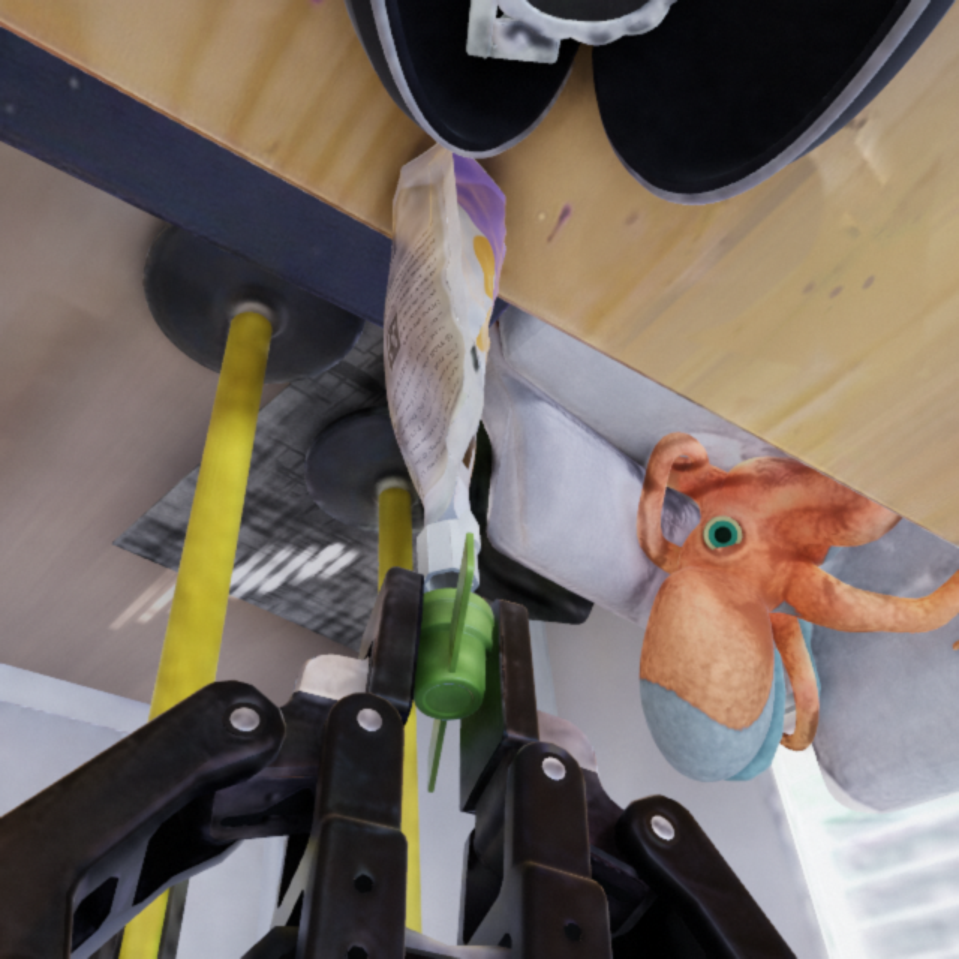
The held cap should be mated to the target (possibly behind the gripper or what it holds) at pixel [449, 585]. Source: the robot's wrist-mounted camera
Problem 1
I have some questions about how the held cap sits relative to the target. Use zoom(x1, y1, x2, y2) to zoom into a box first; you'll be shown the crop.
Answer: zoom(290, 530, 560, 800)
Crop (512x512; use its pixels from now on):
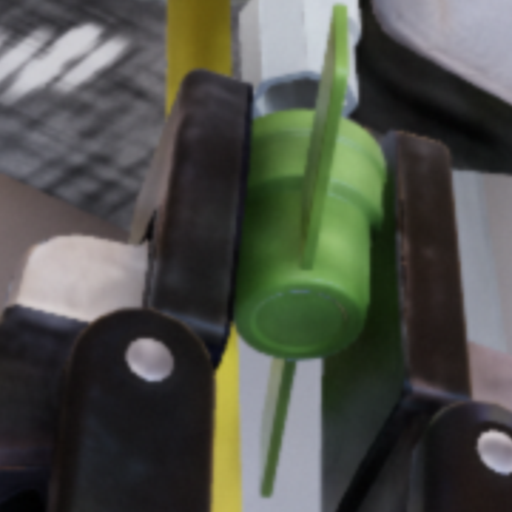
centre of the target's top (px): x=300, y=103
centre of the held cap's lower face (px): x=299, y=166
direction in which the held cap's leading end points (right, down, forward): [-0.04, -0.64, 0.77]
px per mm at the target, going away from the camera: 5.1
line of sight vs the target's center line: 57°
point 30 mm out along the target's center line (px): x=317, y=364
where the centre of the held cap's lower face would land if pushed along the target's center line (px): x=295, y=106
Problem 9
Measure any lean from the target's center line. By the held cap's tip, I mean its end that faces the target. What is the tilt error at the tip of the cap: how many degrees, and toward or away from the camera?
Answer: 10° away from the camera
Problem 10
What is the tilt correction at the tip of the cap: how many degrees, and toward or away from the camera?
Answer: 10° toward the camera
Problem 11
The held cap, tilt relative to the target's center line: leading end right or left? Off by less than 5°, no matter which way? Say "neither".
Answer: neither
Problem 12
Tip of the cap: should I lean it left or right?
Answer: Left.
